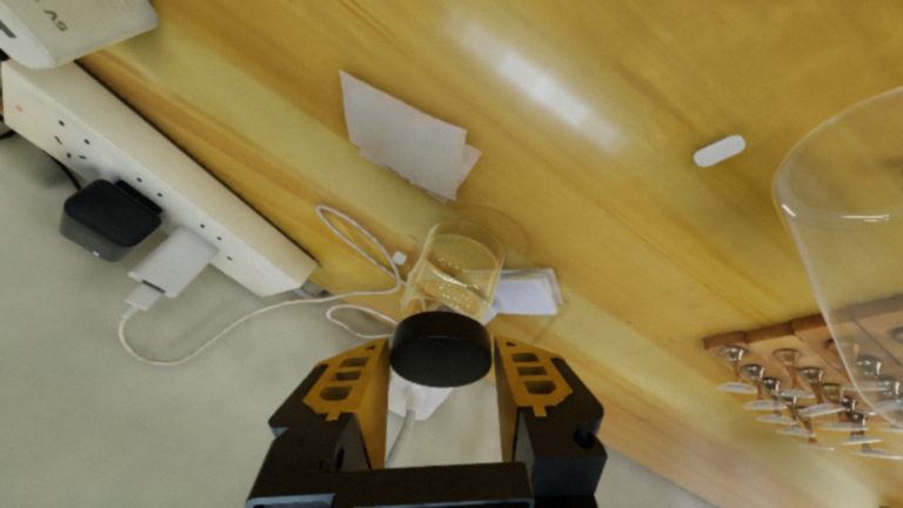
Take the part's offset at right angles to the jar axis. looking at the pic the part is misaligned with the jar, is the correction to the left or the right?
to the left
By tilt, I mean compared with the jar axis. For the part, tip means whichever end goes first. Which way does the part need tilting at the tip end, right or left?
Right
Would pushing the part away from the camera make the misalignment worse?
No
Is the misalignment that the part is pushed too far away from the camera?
No
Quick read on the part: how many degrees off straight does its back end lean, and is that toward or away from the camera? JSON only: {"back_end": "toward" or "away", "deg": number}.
{"back_end": "toward", "deg": 9}
